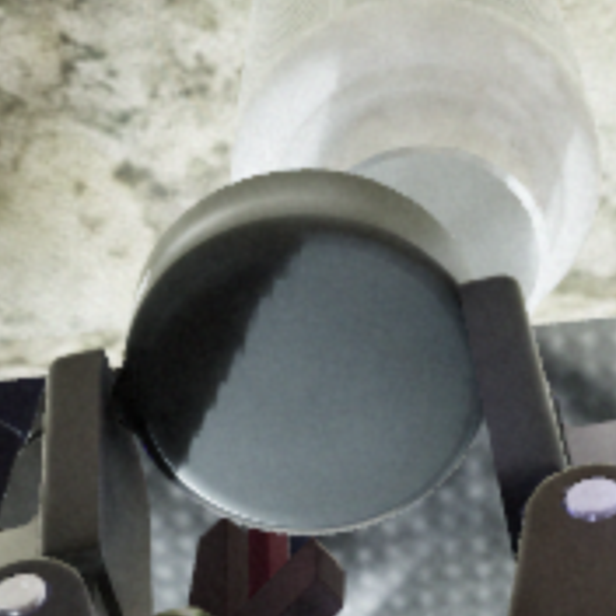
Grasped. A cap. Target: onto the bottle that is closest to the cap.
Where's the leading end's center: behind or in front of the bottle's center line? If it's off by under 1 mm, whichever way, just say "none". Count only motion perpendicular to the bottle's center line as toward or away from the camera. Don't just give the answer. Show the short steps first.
Leading end at (306, 327), bottle at (421, 262)
Gap along the axis ≈ 20.2 mm
Pushed straight on, it lands at (309, 249)
Its miss has a component of 16.5 px toward the viewer
Scale that way ≈ 7.2 px/mm
Offset = 16.5 / 7.2 = 2.3 mm
So: in front
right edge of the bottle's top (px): (550, 259)
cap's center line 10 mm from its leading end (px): (305, 371)
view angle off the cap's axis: 29°
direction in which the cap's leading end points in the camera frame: [0.03, -0.51, 0.86]
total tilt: 1°
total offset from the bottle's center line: 14.1 mm
